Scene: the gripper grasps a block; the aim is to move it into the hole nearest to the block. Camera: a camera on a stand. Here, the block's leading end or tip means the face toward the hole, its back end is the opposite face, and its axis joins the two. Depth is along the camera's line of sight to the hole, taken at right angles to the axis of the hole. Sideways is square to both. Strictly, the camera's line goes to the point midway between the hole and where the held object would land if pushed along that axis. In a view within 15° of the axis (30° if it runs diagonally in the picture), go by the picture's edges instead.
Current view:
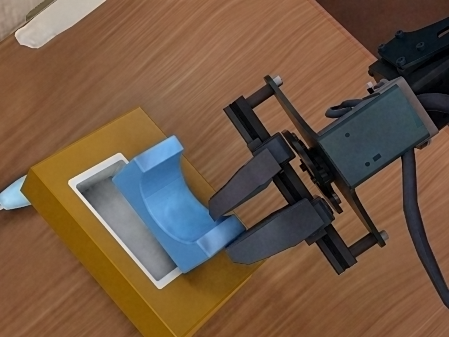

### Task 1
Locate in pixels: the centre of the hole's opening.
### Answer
[138, 218]

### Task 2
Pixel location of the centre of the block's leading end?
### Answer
[166, 214]

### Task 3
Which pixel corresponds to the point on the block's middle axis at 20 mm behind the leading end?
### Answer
[183, 200]

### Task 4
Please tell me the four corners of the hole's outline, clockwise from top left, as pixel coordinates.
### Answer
[74, 186], [120, 157], [200, 248], [158, 283]

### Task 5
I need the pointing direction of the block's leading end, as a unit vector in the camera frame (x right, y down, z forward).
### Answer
[-0.49, 0.41, 0.77]

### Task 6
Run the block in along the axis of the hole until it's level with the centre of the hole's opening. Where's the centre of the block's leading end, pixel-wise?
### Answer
[158, 224]

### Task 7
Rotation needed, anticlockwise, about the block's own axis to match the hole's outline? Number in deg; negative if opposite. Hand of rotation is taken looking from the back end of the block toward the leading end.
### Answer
0

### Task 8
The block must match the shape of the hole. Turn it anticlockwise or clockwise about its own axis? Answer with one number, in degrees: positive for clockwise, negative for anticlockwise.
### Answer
0

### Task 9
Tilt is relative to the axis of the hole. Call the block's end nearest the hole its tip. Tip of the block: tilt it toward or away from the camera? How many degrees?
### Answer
Toward, 3°

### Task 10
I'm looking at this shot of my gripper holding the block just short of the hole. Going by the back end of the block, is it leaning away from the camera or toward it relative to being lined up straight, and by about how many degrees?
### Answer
Toward the camera, 3°

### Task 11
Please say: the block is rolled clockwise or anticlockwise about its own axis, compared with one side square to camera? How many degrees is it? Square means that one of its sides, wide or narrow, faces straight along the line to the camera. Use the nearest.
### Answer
Clockwise, 3°

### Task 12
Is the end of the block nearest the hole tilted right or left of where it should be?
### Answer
left

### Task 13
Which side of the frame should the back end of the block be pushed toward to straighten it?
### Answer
Left

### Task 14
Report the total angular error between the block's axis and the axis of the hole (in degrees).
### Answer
6°
